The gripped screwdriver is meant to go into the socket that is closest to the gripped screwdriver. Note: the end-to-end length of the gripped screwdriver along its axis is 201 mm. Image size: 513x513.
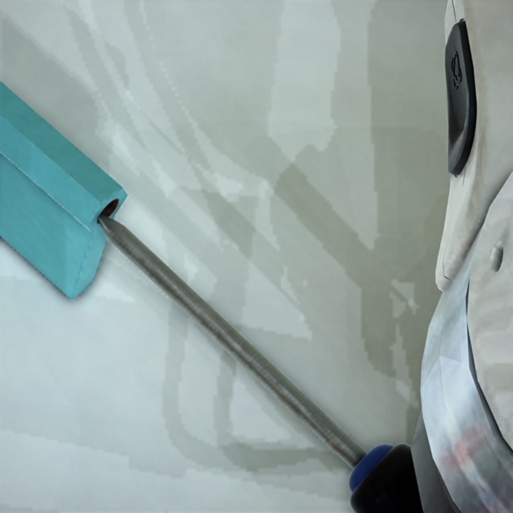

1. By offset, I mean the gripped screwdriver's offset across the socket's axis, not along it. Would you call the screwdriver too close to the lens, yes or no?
Yes
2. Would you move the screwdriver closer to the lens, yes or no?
No
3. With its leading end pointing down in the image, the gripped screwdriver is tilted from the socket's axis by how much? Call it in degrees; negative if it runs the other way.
-1
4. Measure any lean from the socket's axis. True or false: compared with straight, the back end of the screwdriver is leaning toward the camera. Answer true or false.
false
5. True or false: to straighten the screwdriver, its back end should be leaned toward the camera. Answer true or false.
true
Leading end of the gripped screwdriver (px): [99, 216]
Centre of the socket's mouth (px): [107, 211]
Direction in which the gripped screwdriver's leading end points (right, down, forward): [-0.73, -0.66, 0.15]
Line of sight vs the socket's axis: 74 degrees
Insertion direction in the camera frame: [-0.74, -0.64, 0.22]
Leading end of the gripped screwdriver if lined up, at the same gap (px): [108, 211]
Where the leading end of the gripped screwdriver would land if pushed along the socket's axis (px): [98, 215]
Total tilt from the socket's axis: 4 degrees
